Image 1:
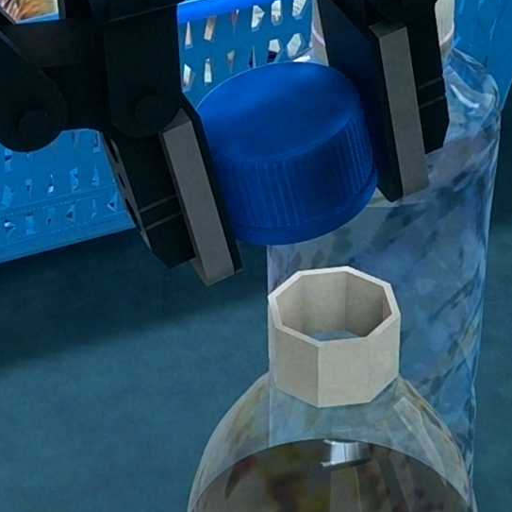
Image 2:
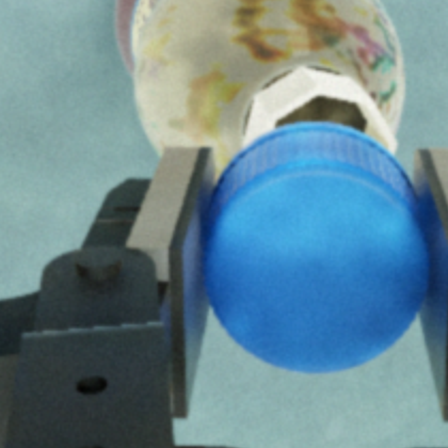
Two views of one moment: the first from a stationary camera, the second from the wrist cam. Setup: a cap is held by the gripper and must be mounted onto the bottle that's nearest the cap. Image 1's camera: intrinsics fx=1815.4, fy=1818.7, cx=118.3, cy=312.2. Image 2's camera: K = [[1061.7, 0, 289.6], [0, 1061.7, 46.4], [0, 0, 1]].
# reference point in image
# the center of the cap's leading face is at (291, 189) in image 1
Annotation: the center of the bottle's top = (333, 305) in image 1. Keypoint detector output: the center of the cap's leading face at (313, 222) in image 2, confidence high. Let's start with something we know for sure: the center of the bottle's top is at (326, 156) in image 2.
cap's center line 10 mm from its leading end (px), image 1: (281, 145)
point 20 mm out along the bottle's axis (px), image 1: (333, 217)
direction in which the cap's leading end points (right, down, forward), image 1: [0.25, 0.73, 0.63]
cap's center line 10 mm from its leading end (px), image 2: (315, 249)
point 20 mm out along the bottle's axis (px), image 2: (355, 195)
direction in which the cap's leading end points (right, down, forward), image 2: [0.00, -0.20, 0.98]
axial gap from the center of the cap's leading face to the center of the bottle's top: 29 mm
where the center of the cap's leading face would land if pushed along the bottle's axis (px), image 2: (278, 161)
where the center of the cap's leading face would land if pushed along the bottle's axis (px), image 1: (292, 318)
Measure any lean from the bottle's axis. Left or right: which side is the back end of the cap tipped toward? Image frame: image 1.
Left
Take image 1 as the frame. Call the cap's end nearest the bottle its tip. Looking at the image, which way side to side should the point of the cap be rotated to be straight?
Left
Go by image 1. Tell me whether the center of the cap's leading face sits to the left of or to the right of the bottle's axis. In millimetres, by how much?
left, 8 mm
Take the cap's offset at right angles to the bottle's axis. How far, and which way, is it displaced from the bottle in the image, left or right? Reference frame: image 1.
8 mm left
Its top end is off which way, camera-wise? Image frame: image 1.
Toward the camera.
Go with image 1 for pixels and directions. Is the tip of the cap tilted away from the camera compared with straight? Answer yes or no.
yes
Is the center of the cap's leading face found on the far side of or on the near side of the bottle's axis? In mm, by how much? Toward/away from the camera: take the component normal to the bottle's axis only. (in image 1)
near side, 4 mm
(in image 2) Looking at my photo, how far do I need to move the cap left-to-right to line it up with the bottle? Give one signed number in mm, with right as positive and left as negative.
+8 mm
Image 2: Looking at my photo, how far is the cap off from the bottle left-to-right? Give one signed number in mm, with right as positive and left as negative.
-8 mm
